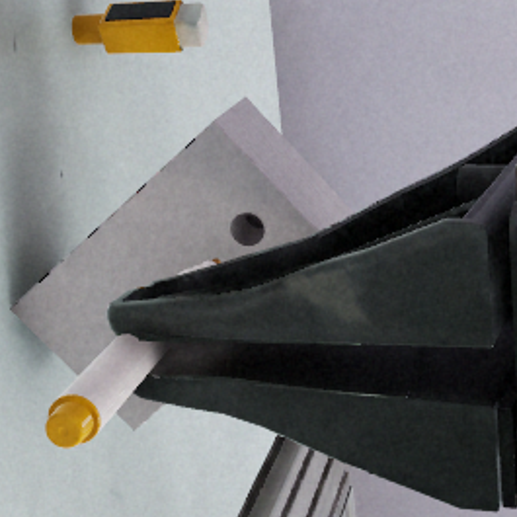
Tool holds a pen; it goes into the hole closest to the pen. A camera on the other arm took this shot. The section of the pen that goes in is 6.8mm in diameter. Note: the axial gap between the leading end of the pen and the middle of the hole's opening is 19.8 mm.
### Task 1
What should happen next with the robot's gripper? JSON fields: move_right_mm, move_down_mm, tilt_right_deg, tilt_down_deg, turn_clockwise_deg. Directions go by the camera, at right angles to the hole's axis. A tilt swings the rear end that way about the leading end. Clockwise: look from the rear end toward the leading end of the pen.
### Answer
{"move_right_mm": 2.6, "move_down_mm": -2.1, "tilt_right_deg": 1, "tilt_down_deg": 0, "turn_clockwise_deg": 0}
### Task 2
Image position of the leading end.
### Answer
[216, 261]
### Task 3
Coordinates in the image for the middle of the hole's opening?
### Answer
[247, 229]
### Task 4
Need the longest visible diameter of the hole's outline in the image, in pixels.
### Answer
35 px
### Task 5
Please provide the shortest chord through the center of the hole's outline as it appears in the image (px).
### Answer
32 px
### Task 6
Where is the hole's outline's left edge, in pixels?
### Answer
[230, 229]
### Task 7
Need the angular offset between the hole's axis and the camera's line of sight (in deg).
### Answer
23°
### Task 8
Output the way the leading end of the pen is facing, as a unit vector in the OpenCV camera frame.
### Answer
[0.08, -0.28, 0.96]
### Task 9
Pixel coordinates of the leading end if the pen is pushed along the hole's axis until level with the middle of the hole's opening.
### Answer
[237, 236]
